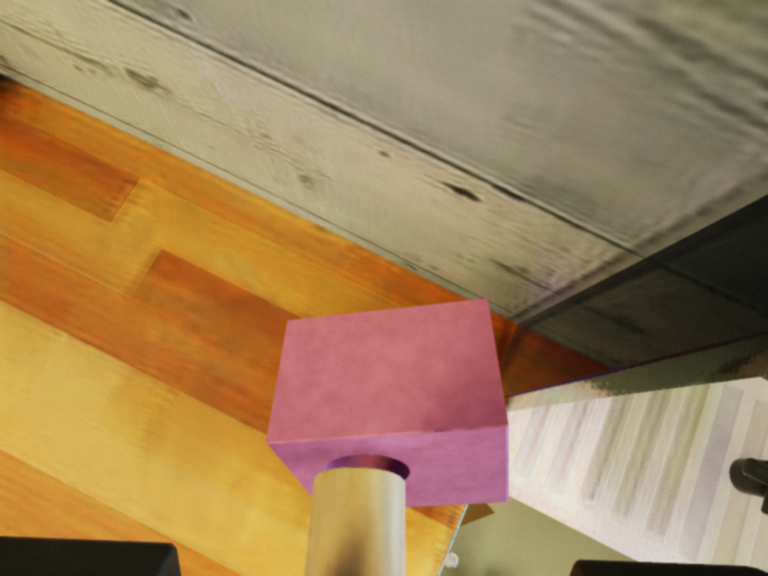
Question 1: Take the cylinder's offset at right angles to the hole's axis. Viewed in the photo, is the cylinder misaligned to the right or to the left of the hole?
Left
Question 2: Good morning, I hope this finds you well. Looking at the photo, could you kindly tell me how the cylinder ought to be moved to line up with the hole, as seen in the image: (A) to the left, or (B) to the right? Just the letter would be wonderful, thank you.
B
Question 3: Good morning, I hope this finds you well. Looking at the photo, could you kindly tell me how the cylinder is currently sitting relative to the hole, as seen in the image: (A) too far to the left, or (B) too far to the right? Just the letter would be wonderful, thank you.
A
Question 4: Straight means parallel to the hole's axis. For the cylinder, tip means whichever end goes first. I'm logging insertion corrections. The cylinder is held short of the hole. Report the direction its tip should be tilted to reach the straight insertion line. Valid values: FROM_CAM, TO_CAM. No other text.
FROM_CAM
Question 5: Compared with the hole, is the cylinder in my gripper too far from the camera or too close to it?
It's too close to the camera.
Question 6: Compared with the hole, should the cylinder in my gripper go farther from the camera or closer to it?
It should go farther from the camera.
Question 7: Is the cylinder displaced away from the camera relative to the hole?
No
